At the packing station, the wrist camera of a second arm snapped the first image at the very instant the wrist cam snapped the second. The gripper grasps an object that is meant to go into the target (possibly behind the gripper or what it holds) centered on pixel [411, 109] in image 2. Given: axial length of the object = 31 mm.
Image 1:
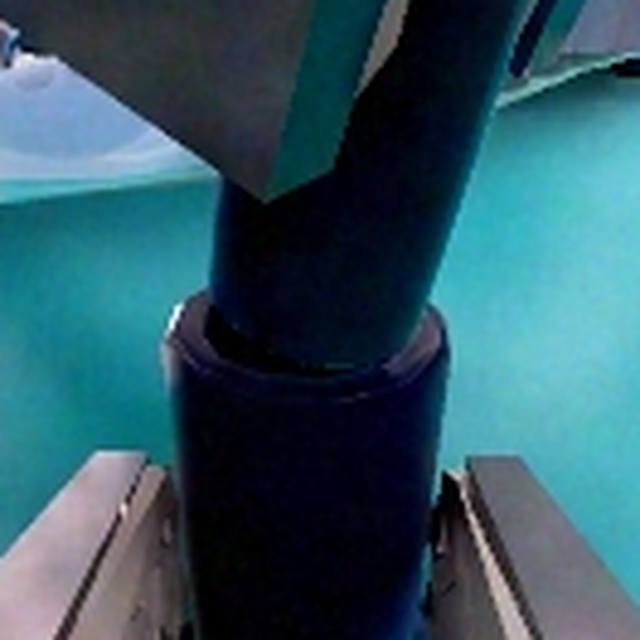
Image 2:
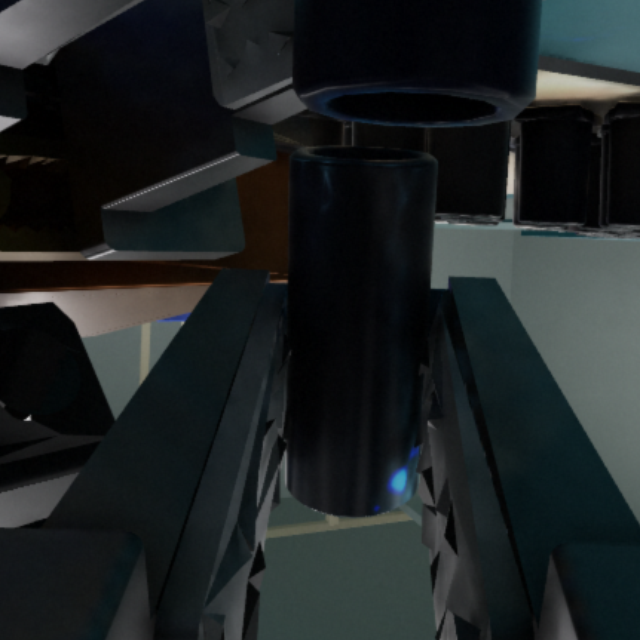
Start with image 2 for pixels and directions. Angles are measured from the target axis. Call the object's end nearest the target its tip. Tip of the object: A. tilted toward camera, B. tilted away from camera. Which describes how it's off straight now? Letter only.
A

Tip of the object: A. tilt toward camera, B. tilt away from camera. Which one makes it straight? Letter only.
B

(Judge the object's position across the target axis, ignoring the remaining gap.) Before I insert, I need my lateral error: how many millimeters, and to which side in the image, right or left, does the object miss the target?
3.7 mm, left

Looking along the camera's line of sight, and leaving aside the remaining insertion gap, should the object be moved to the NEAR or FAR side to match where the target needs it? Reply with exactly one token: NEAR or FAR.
NEAR
